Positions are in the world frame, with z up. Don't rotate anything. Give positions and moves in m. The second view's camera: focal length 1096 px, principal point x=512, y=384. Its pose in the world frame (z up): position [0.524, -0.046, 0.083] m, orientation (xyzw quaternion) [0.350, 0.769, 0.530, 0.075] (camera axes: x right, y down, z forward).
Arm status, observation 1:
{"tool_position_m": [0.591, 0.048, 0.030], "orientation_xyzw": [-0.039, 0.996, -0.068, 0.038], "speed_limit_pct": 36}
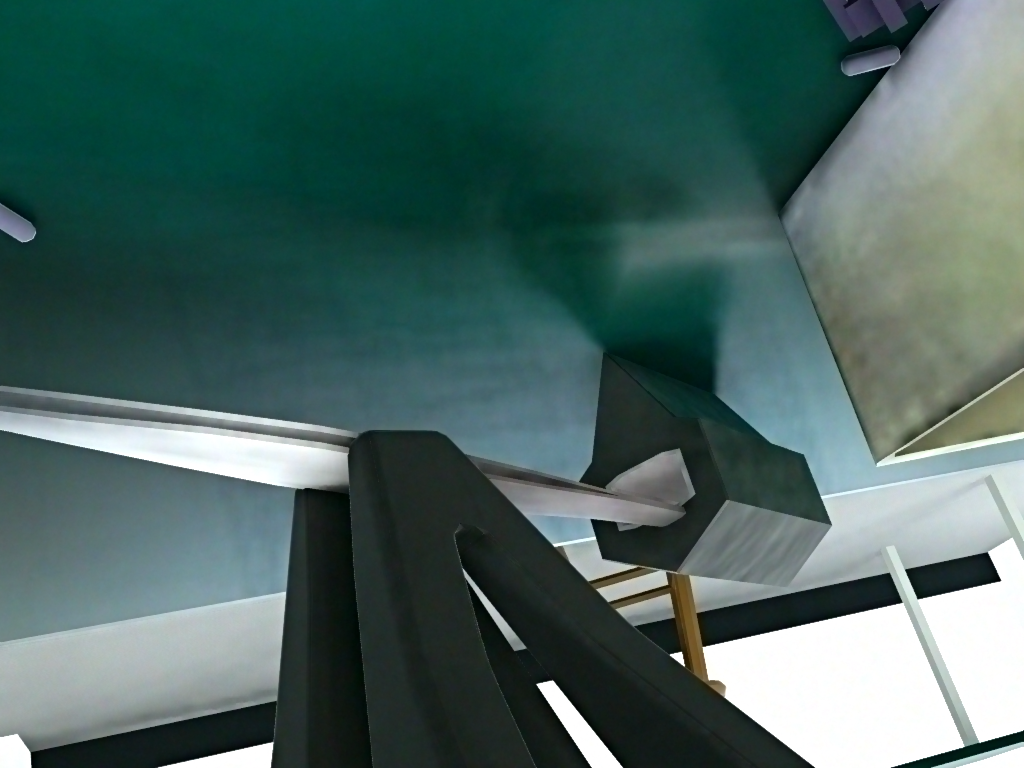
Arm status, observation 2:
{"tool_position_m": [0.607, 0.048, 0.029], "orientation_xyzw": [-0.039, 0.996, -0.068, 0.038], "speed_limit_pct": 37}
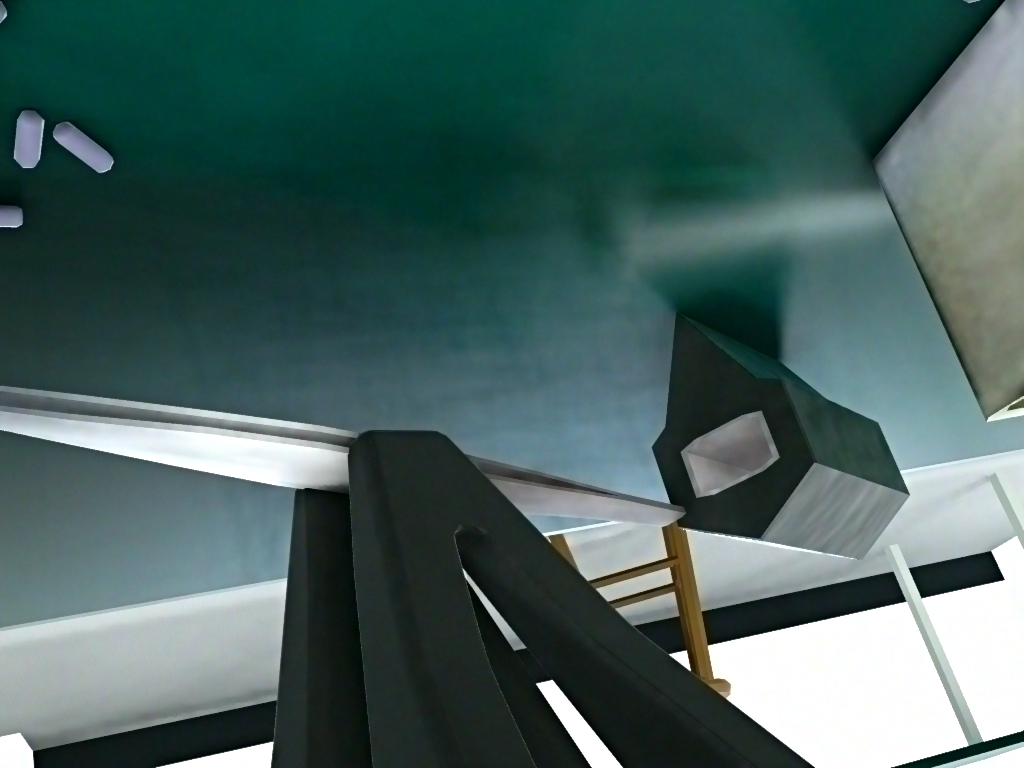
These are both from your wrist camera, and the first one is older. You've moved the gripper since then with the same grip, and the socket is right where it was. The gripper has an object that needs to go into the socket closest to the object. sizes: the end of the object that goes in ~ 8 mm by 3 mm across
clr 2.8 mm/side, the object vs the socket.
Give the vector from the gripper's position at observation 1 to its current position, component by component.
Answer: [0.016, 0.000, -0.001]
